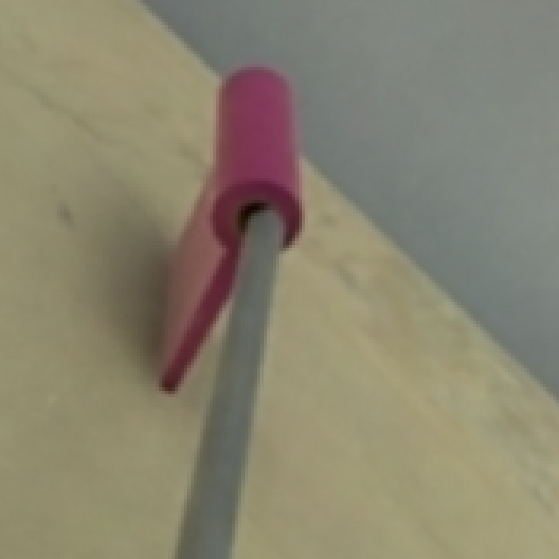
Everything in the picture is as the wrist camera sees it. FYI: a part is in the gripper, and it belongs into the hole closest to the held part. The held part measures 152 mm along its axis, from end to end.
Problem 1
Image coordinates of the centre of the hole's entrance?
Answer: [256, 220]

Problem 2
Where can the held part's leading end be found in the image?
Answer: [268, 212]

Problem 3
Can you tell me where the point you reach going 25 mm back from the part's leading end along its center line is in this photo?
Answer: [256, 276]

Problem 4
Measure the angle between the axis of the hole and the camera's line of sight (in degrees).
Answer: 30.7°

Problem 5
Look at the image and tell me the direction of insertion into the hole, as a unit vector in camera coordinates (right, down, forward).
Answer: [-0.07, -0.46, 0.88]

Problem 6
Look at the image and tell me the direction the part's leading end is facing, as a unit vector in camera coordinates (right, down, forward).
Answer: [0.02, -0.38, 0.93]

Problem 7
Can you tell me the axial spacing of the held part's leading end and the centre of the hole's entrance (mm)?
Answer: 2 mm

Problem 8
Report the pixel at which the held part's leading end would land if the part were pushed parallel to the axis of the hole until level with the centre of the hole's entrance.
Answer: [268, 206]

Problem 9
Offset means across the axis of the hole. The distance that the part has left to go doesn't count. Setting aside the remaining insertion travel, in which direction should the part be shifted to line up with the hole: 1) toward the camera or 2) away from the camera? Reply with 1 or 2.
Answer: 2

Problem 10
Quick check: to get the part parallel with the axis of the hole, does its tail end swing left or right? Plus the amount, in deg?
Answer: Right, 5.3°

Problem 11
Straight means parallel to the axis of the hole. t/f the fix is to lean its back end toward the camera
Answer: false

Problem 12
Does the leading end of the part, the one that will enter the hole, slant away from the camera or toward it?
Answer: away
